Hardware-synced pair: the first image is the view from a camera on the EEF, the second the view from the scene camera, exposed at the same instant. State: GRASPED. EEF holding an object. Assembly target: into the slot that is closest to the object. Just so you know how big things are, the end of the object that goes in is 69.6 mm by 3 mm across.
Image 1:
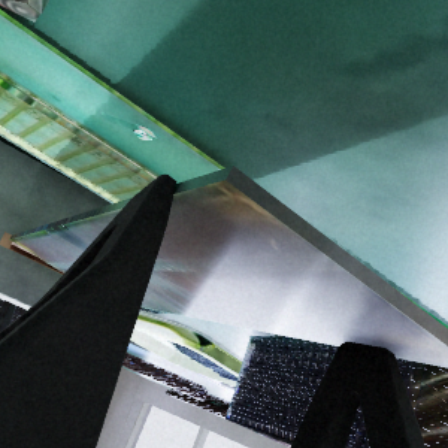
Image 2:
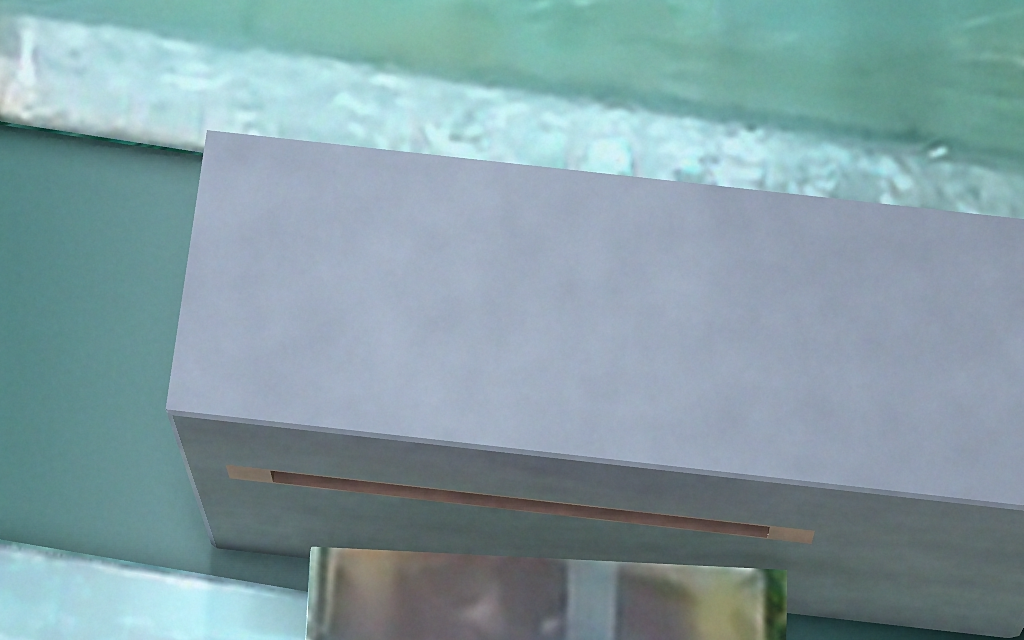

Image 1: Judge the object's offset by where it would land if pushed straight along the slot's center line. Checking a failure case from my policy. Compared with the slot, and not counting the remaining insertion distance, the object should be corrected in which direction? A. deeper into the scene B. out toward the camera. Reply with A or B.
A

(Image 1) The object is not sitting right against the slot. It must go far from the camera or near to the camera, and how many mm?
Far from the camera, by 6 mm.

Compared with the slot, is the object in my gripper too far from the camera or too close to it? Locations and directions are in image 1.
It's too close to the camera.

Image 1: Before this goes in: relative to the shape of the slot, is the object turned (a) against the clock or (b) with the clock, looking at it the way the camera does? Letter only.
b

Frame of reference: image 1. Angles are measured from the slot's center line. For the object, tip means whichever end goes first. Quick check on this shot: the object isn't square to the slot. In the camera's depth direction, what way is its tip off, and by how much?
Away from the camera, 5°

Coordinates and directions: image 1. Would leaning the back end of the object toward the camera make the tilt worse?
Yes
